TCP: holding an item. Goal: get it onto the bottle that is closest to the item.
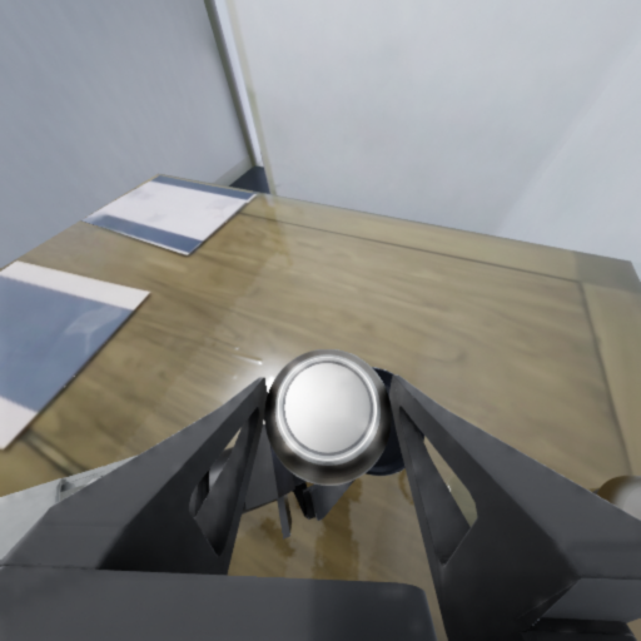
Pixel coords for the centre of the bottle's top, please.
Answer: [372, 414]
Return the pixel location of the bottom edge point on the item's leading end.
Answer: [328, 485]
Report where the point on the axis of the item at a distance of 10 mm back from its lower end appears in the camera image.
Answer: [327, 404]
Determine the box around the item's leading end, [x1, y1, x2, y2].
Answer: [266, 353, 390, 484]
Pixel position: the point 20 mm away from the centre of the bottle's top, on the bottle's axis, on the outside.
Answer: [378, 407]
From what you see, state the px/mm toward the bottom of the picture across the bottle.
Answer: 1.8
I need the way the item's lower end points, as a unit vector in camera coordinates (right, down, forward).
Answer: [0.04, 0.56, 0.83]
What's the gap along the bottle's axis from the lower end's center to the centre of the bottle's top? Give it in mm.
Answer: Can't tell exactly when looking along the axis: about 7 to 22 mm. A look from the side would settle it.
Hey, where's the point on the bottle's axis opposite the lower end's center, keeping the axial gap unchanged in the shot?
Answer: [377, 407]
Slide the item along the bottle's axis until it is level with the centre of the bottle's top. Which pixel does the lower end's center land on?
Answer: [328, 414]
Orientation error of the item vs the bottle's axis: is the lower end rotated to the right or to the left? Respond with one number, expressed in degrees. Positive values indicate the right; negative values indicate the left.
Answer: -1
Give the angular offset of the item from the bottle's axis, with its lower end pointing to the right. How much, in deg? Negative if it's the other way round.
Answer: -1
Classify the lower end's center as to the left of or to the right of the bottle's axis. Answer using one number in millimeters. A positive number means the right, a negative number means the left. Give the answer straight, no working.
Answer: -26
